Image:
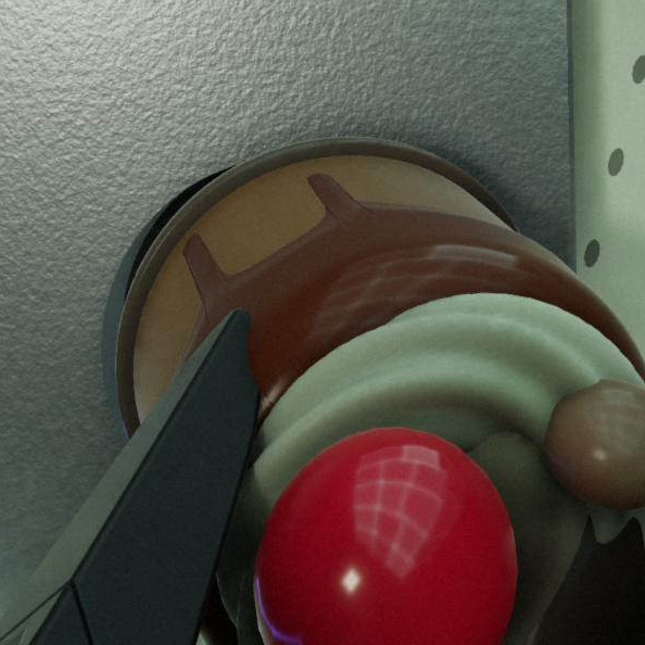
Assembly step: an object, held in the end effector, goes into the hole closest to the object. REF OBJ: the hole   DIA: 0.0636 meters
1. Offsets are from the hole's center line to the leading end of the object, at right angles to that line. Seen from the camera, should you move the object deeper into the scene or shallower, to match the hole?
Deeper
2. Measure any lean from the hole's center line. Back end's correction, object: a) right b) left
b
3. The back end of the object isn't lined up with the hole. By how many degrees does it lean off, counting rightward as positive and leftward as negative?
+18.5°
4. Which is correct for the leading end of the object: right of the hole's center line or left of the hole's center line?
Right
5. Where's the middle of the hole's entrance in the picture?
(301, 354)
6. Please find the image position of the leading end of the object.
(337, 344)
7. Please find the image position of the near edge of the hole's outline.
(361, 163)
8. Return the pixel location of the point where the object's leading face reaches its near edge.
(399, 139)
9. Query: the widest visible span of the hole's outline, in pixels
401
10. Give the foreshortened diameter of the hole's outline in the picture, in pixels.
388
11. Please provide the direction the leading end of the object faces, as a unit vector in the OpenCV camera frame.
[-0.31, -0.13, 0.94]
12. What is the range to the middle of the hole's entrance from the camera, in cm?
17.5 cm
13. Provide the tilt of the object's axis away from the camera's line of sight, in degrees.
24.8
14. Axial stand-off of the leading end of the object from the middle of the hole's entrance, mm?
14.1 mm
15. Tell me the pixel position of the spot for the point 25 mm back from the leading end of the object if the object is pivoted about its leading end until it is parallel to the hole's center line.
(320, 410)
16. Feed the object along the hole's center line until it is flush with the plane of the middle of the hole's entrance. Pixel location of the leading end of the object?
(345, 316)
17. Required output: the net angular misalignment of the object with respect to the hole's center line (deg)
18.7
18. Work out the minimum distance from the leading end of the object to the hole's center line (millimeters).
9.2
